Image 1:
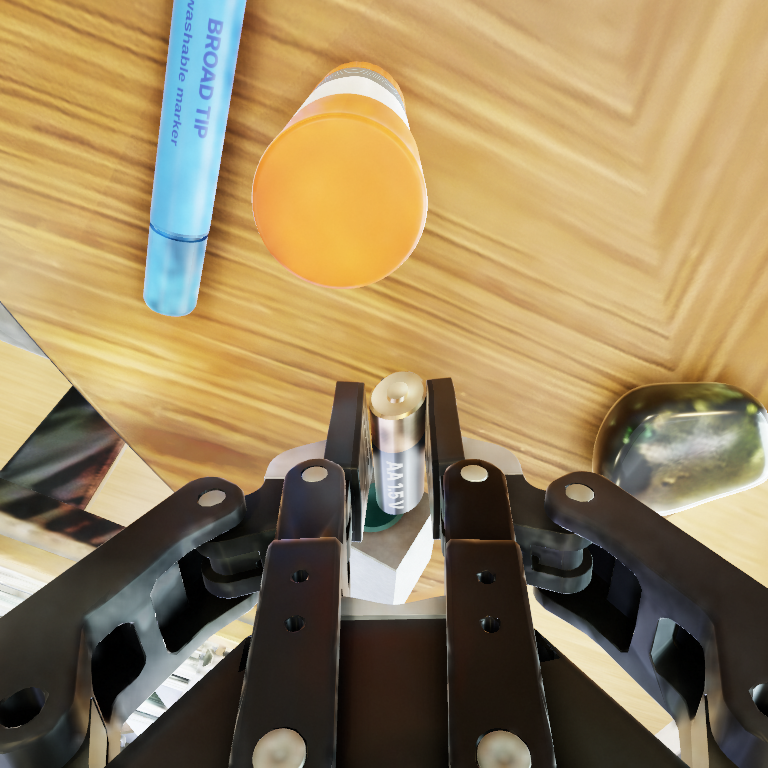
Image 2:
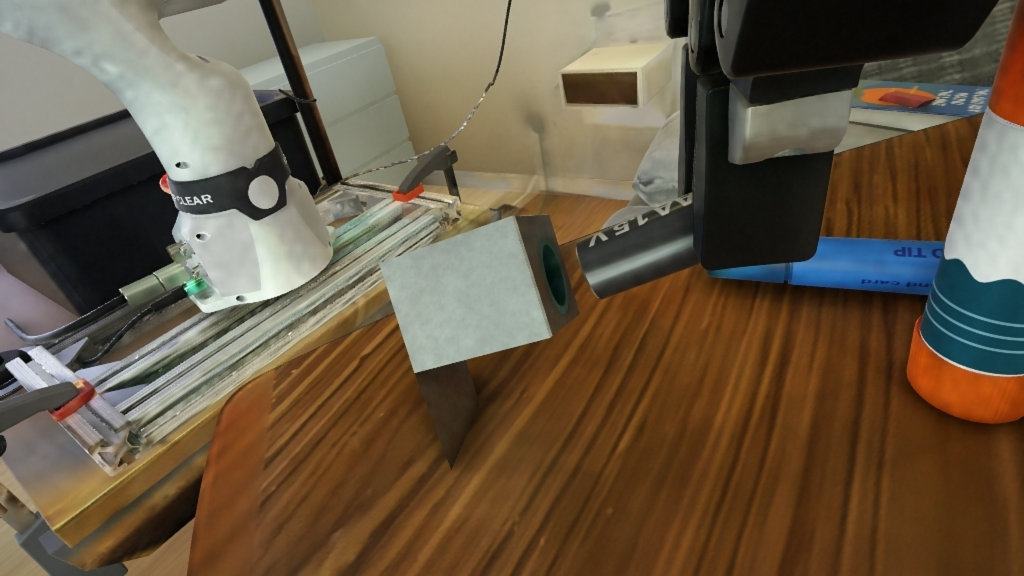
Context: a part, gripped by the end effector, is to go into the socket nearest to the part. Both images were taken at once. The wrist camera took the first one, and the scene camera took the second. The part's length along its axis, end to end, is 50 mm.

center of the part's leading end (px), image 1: (399, 495)
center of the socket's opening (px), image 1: (377, 506)
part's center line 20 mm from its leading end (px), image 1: (398, 458)
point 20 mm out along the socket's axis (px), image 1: (379, 468)
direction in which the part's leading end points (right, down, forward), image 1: [0.03, 0.64, 0.77]
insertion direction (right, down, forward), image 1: [-0.04, 0.69, 0.72]
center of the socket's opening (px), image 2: (554, 275)
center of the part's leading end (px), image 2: (586, 271)
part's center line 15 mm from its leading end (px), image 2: (646, 246)
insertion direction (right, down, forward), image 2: [-0.89, 0.27, 0.36]
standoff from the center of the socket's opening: 10 mm
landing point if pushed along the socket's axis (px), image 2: (548, 282)
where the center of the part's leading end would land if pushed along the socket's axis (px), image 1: (398, 513)
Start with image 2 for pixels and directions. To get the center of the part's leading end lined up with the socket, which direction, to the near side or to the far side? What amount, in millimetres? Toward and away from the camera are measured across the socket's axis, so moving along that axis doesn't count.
7 mm to the far side
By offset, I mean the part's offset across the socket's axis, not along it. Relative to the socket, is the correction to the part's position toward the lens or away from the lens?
Away from the lens
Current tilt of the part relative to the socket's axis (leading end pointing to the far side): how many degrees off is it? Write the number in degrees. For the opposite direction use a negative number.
-1
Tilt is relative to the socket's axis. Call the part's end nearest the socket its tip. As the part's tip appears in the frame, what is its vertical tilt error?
Tip tilted down
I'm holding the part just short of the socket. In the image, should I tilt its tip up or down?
Up
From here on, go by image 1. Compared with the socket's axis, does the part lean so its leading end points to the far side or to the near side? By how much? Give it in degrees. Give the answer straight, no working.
4° to the far side
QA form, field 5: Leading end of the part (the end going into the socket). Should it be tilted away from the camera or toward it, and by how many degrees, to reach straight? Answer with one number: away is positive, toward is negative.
-4°
